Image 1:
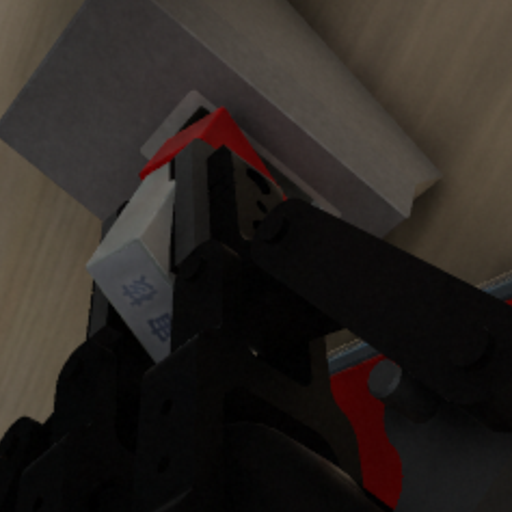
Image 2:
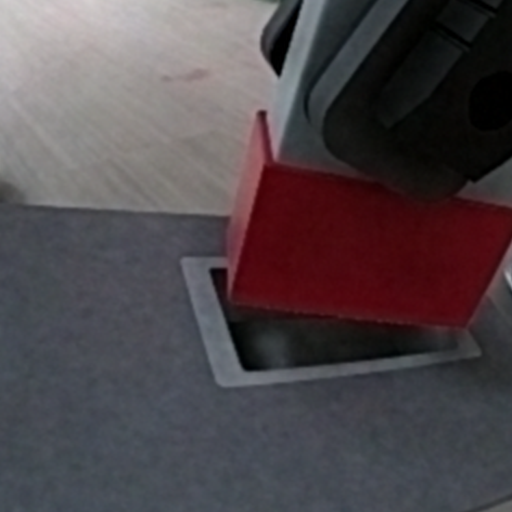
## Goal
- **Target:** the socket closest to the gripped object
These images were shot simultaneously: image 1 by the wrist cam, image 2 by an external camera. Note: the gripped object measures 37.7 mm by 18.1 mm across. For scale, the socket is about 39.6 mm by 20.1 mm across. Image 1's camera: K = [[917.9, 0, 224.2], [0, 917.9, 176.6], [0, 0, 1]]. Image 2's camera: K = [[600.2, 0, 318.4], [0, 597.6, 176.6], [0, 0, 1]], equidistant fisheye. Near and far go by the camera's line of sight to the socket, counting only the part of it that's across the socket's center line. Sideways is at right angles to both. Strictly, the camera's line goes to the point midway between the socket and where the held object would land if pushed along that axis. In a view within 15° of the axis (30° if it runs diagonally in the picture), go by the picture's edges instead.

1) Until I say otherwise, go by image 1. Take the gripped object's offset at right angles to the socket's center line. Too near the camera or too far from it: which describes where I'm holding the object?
Too near the camera.

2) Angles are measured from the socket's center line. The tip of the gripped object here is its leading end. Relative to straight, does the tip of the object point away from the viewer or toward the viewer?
away

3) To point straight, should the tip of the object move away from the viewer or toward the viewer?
toward

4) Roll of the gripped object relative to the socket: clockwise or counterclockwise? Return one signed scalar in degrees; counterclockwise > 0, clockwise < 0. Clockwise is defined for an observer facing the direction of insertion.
-16

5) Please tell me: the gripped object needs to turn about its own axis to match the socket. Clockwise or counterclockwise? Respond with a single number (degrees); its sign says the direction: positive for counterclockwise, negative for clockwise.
+16

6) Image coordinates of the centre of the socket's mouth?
[239, 182]

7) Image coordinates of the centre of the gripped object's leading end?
[237, 186]

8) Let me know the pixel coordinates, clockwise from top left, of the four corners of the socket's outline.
[201, 104], [324, 208], [274, 254], [155, 156]

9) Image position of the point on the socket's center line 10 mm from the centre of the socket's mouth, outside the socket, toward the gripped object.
[228, 202]

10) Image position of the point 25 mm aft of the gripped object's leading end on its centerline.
[213, 230]

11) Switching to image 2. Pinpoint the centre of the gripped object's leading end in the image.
[345, 281]

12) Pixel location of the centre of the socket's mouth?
[339, 311]

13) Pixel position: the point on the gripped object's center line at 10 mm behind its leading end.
[365, 229]

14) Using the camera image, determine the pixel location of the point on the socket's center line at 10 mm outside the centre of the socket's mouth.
[364, 268]

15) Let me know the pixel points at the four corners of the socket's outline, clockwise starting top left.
[207, 267], [409, 266], [460, 348], [242, 372]

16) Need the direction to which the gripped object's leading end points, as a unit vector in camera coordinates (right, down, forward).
[-0.27, 0.86, 0.43]

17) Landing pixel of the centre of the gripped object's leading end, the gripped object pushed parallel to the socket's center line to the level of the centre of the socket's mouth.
[333, 302]

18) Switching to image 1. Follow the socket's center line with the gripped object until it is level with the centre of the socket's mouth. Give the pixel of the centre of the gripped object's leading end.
[242, 176]
